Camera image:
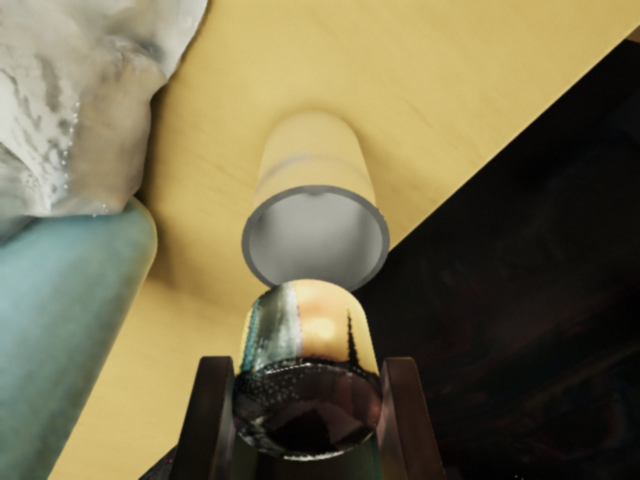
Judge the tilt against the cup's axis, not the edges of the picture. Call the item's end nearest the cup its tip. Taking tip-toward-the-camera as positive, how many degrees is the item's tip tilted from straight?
-10 degrees
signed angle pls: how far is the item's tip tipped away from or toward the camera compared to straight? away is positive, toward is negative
+10°
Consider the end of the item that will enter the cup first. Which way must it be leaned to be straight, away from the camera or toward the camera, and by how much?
Toward the camera, 10°
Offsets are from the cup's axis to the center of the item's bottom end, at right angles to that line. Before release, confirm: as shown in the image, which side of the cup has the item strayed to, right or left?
Left
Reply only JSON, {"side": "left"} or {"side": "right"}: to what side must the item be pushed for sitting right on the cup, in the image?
{"side": "right"}
